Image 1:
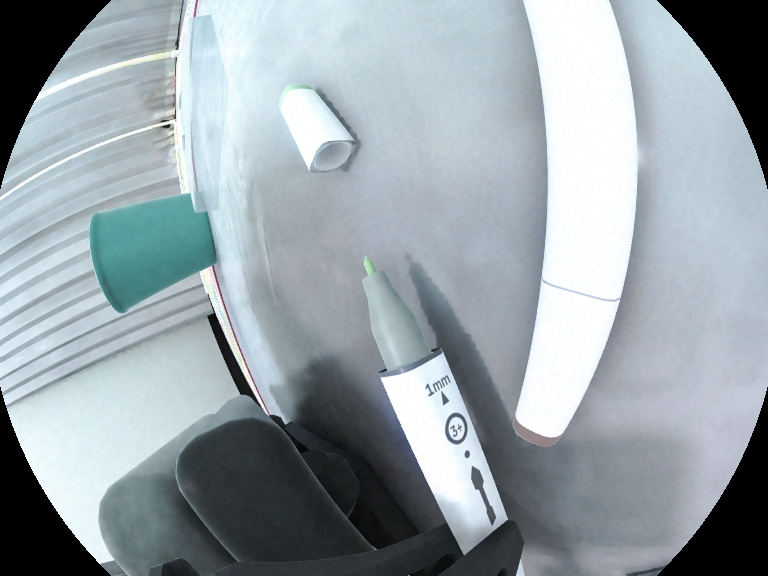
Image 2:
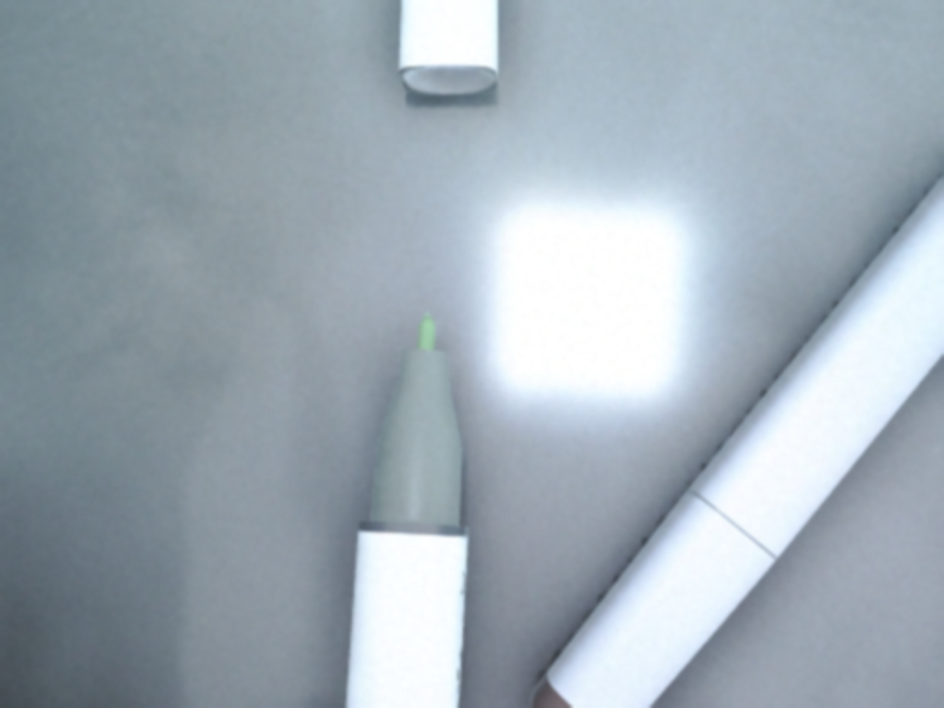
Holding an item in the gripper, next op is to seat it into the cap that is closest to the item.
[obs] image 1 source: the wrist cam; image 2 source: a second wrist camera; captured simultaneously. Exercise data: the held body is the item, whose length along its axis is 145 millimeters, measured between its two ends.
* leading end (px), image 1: (365, 255)
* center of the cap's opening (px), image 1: (332, 157)
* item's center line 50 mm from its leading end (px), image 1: (438, 429)
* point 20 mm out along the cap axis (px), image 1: (361, 204)
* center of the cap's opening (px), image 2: (449, 81)
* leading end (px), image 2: (427, 311)
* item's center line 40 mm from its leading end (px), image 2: (409, 603)
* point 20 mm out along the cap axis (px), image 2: (447, 215)
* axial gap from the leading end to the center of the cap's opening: 34.7 mm
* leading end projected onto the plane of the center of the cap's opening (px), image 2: (432, 67)
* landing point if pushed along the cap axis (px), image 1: (313, 163)

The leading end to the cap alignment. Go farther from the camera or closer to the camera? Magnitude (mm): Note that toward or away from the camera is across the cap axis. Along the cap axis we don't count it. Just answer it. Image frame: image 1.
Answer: farther, 2.6 mm

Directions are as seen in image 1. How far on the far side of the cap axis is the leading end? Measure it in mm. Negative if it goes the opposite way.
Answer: -2.6

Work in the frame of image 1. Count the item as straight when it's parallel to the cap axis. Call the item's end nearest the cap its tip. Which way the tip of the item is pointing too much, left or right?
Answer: It points too much to the right.

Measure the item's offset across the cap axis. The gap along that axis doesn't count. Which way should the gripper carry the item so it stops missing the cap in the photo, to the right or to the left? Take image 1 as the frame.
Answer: It should carry it to the right.

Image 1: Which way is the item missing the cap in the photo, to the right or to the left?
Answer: It's missing it to the left.

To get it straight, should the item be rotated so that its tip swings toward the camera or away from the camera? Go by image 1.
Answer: Toward the camera
